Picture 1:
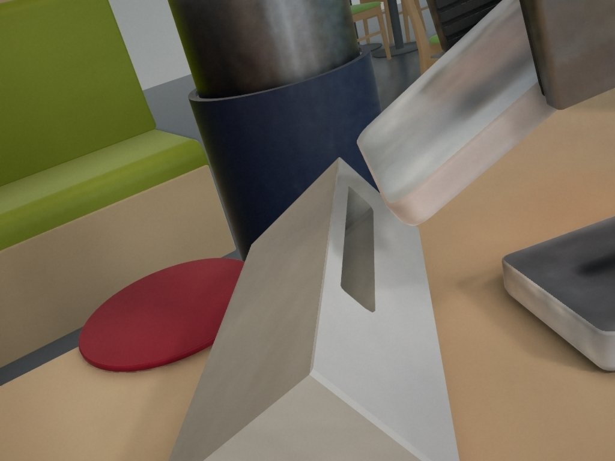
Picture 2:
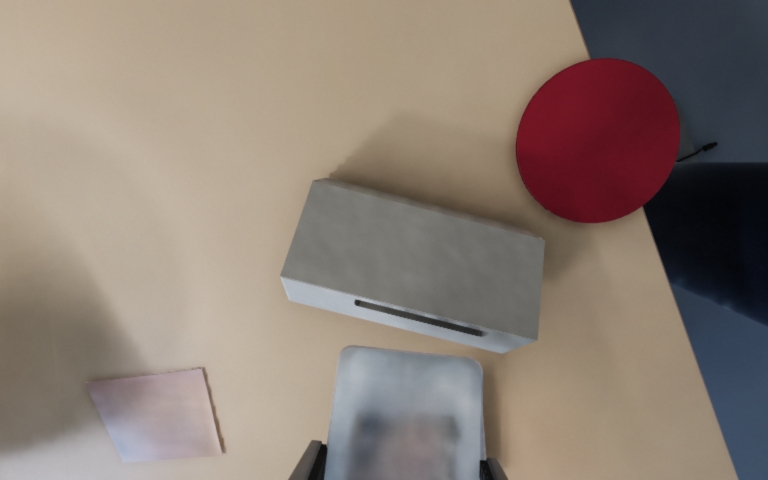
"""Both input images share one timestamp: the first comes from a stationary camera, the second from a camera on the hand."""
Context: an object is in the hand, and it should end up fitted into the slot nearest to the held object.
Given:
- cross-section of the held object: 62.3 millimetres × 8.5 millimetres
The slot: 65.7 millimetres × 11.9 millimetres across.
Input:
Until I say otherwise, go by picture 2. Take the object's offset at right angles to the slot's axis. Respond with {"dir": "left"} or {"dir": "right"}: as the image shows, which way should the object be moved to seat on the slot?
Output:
{"dir": "right"}
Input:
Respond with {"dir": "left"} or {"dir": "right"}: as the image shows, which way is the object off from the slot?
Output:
{"dir": "left"}
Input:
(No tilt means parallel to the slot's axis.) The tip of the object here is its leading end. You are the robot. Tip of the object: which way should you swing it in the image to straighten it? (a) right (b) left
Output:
a
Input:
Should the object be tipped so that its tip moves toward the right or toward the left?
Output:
Its tip should move toward the right.
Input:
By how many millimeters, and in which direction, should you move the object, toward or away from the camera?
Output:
11.3 mm away from the camera
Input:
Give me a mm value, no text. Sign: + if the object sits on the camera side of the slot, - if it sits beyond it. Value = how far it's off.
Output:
11.3
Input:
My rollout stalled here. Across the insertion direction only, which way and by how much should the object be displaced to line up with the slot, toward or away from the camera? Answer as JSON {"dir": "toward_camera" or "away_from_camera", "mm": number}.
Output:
{"dir": "away_from_camera", "mm": 11.3}
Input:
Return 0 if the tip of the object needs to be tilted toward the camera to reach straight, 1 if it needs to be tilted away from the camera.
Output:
1
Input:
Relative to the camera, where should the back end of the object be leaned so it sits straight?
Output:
Toward the camera
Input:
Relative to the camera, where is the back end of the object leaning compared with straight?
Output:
Away from the camera
